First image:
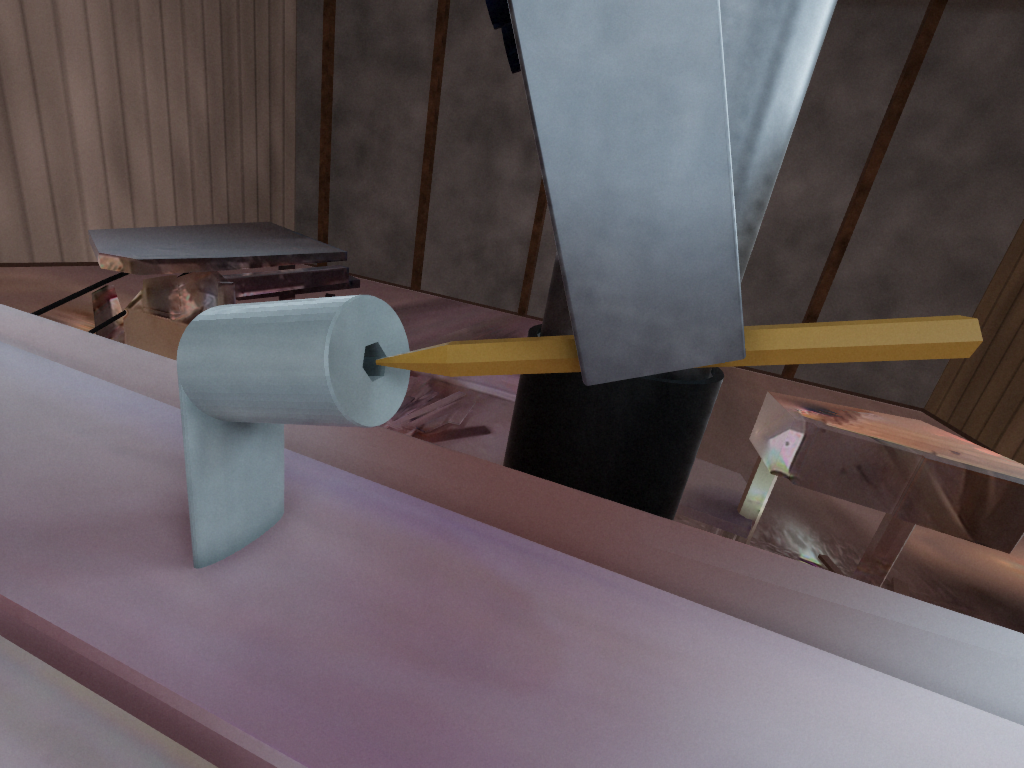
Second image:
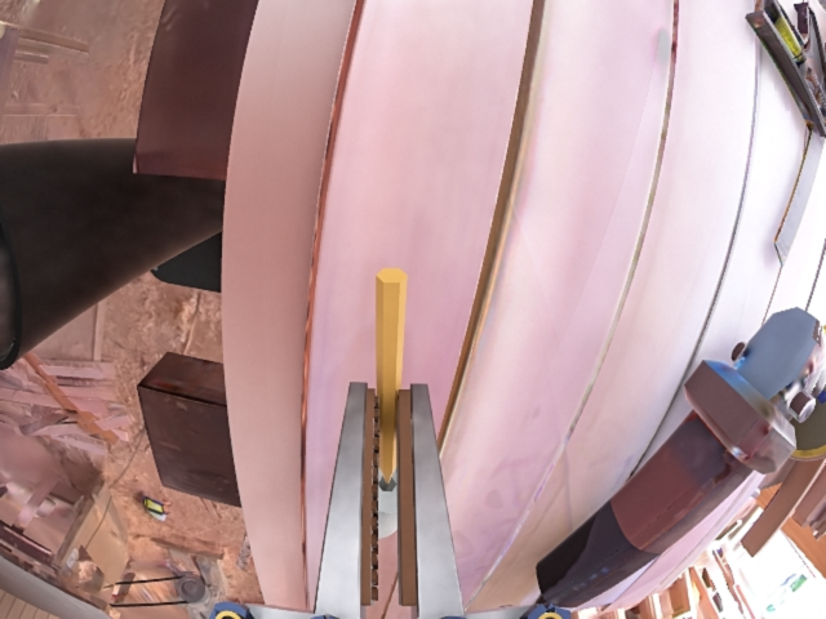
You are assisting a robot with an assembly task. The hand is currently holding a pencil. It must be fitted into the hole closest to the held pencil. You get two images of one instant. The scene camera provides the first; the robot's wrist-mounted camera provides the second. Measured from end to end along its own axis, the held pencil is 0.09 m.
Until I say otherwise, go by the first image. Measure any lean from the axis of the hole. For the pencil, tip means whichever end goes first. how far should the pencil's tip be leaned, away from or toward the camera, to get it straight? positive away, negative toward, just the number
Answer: +9.0°
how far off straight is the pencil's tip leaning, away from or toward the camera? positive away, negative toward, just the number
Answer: -9.0°
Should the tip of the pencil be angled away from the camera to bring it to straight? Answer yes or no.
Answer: yes
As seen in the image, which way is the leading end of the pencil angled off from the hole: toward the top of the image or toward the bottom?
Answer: bottom
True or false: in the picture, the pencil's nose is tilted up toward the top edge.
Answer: False
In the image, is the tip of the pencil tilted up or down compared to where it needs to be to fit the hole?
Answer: down
